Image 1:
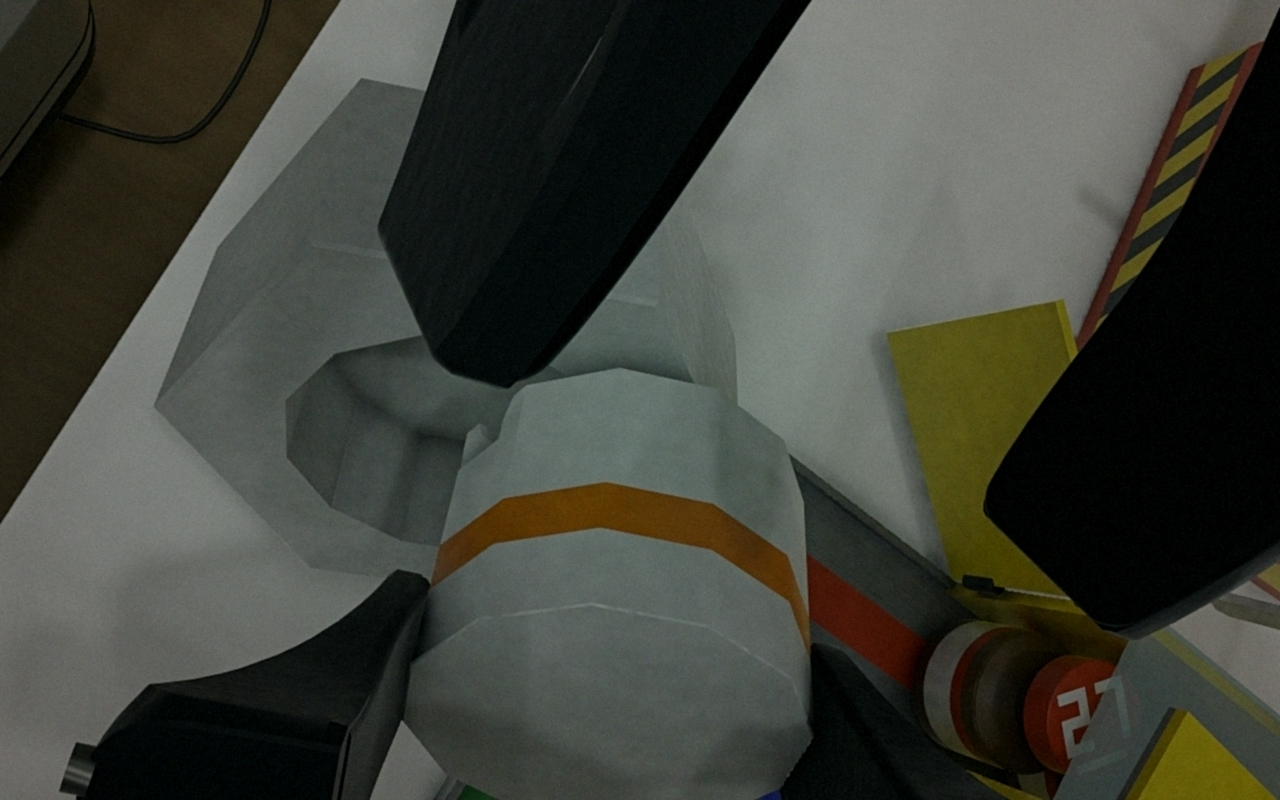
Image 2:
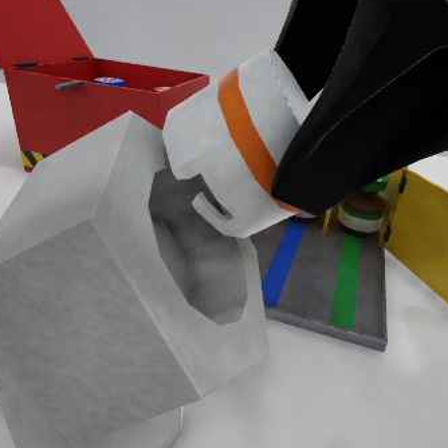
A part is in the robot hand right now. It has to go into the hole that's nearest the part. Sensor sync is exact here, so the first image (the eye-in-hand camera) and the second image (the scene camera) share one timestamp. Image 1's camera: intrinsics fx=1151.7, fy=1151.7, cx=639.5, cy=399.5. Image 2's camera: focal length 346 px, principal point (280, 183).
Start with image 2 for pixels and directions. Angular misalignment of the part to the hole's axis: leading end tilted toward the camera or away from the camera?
Away

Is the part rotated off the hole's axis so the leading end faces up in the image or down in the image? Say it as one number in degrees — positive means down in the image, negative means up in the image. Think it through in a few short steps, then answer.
Leading end at (214, 172)
30 mm back along its center line: (271, 140)
If it were straight, that would be at (273, 142)
The difference has a component of 2.2 px up in the image
At about 2.36 px/mm, that's 2.2 / 2.36 = 0.9 mm
Its tail end leans asin(0.9 / 30) = 2° that way, so its leading end points down in the image
=> 2

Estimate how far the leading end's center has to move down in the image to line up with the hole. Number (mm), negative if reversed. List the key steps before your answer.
Leading end at (214, 172), hole at (205, 240)
Gap along the axis ≈ 7.5 mm
Pushed straight in, it lands at (199, 179)
Its miss has a component of 57.1 px up in the image
Scale that way ≈ 2.39 px/mm
Offset = 57.1 / 2.39 = 23.9 mm
=> 23.9

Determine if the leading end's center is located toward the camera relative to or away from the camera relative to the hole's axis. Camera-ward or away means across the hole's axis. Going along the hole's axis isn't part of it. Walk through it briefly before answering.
Image 2: leading end at (214, 172), hole at (205, 240)
Image 1: leading end at (628, 496), hole at (457, 456)
Let g be the gap along the axis, d the offset away from image 2's camera, and s the offset downward in image 2
s ≈ -23.9 mm
In image 2 it looks 15.1 mm out along the axis: 0.91 g + 0.42 d + 0.04 s = 15.1
In image 1 it looks 32.0 mm across the axis (right is positive): 0.8 d - 0.6 s = 32.0
Solving: g = 7.5 mm, d = 22.1 mm
=> Away
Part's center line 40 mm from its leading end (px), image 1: (609, 683)
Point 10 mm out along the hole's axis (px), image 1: (450, 498)
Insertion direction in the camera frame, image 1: [0.03, -0.75, 0.66]
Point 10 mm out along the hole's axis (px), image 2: (228, 230)
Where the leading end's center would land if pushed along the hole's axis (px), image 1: (629, 464)

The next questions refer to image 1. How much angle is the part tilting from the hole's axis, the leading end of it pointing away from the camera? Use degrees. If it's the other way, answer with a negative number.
5

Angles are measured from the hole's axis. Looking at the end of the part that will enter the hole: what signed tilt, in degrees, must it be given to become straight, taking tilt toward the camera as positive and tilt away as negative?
5°
